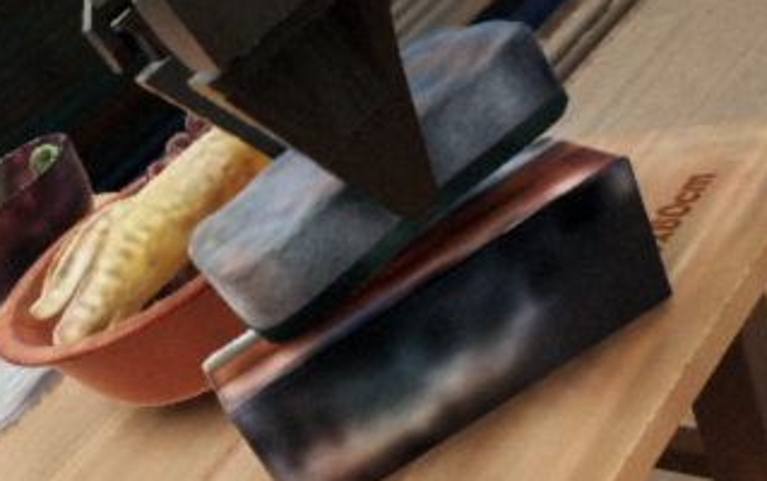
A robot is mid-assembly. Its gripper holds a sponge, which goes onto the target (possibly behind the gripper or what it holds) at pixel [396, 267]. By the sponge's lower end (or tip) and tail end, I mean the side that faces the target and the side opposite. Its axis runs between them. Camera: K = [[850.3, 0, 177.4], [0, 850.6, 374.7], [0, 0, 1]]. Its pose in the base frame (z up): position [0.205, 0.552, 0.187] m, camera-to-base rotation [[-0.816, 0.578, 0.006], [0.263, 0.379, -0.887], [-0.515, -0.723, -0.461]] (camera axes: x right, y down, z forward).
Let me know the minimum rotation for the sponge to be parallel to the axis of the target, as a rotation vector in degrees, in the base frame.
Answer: [-6, -6, 0]
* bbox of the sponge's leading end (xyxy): [224, 92, 587, 358]
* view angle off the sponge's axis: 68°

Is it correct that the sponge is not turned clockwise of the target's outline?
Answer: Yes

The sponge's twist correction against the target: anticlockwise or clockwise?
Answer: The twist correction is clockwise.

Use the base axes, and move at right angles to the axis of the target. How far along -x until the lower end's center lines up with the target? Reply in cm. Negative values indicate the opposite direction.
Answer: -0.59

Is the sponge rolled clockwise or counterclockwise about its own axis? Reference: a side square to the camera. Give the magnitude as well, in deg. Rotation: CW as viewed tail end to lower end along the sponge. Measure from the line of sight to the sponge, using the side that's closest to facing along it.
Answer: counterclockwise, 13°
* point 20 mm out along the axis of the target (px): (370, 216)

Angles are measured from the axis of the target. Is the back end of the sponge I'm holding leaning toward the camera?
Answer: No.

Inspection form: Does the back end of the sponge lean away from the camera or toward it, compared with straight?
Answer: The back end leans 4° away from the camera.
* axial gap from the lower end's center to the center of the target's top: 1.55 cm
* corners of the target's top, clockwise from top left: (199, 362), (548, 132), (631, 155), (229, 417)
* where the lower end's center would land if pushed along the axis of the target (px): (401, 251)
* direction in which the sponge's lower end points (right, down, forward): [0.63, 0.69, 0.37]
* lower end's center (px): (381, 212)

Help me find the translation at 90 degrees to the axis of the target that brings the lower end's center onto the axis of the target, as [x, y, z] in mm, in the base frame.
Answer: [5.9, 6.8, 0.0]

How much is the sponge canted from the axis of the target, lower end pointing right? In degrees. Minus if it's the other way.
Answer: 8

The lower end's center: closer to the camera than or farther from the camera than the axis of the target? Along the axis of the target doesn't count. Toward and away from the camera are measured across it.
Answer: farther

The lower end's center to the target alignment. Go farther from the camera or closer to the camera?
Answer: closer
